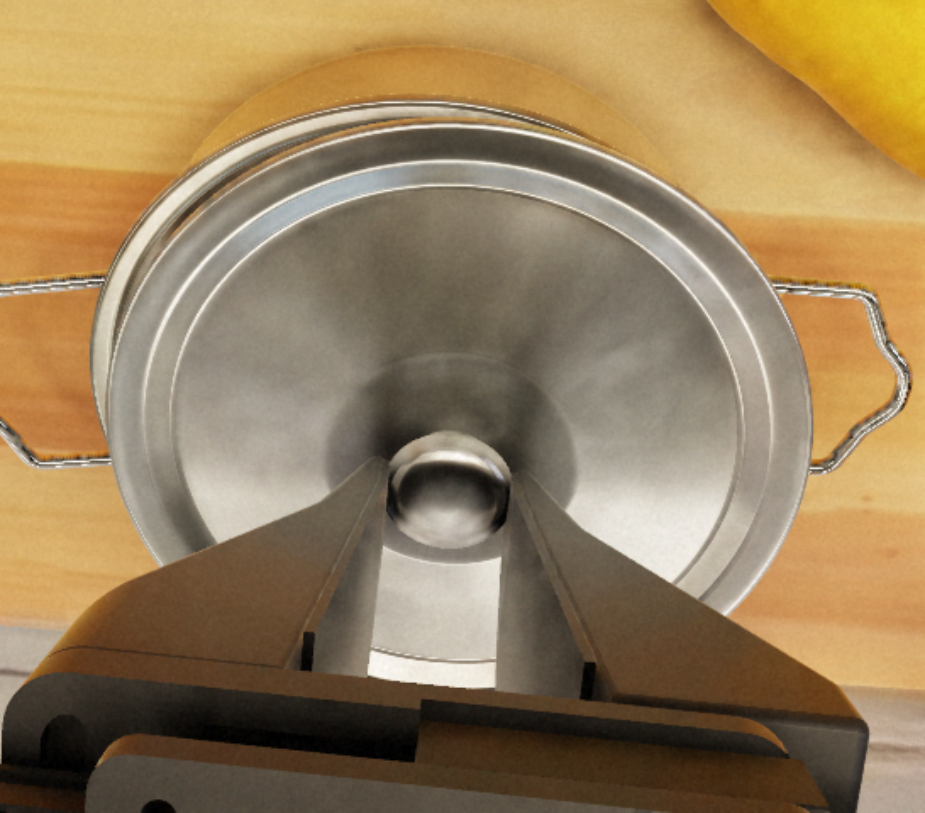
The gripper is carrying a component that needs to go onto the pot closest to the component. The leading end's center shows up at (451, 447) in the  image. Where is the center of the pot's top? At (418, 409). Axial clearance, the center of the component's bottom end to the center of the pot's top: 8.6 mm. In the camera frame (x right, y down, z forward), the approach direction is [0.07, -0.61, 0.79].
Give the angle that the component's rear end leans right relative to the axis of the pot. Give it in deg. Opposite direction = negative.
-1
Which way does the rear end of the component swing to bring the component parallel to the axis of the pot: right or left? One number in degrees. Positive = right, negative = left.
+1
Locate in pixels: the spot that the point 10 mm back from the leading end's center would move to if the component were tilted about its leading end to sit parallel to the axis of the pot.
(449, 493)
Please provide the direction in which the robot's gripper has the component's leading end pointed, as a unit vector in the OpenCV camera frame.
[0.09, -0.53, 0.85]
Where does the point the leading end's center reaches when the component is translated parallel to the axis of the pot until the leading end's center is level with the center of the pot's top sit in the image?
(453, 411)
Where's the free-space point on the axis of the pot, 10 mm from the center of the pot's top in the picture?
(414, 452)
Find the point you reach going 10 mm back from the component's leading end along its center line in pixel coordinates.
(448, 488)
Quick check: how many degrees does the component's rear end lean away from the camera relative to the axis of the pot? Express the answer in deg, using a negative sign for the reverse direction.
-6
